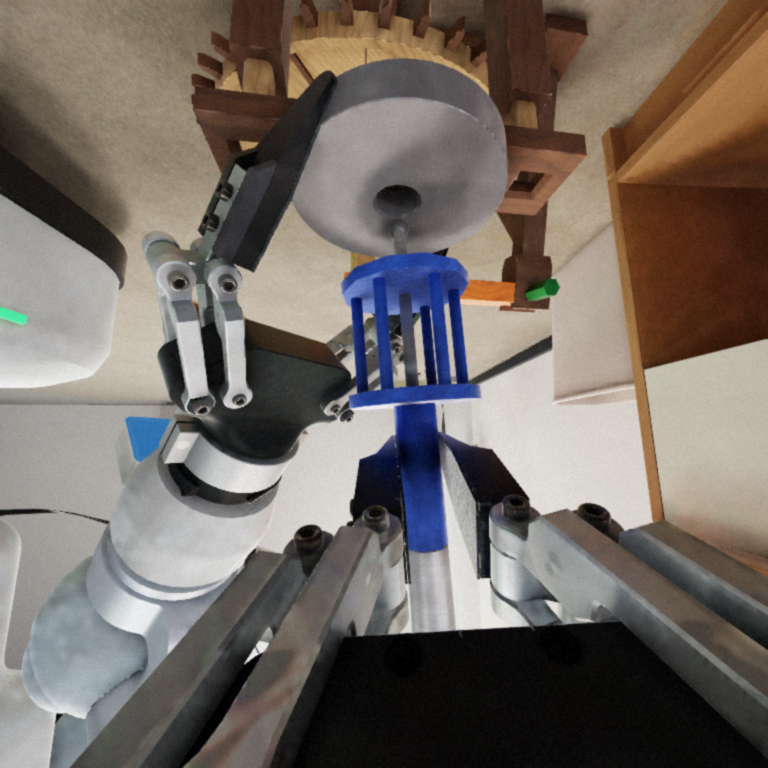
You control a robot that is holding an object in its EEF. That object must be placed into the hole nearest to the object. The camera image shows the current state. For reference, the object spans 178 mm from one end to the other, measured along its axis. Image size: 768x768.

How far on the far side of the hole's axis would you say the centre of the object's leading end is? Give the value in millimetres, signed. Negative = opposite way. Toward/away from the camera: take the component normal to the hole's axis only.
9.3
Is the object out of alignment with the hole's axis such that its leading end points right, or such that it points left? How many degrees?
4° left
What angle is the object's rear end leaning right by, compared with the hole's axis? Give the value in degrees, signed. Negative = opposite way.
4
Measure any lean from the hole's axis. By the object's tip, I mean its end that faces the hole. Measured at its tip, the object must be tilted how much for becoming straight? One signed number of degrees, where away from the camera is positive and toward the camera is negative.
+4°
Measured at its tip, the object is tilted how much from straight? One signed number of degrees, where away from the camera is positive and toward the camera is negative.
-4°
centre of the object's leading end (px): (398, 220)
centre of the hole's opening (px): (397, 203)
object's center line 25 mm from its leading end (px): (403, 278)
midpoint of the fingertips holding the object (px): (415, 439)
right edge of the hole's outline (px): (420, 202)
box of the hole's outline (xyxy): [374, 186, 420, 217]
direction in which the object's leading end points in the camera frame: [-0.08, -0.99, 0.11]
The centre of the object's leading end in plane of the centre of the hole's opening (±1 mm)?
yes
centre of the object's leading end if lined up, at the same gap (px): (397, 204)
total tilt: 5°
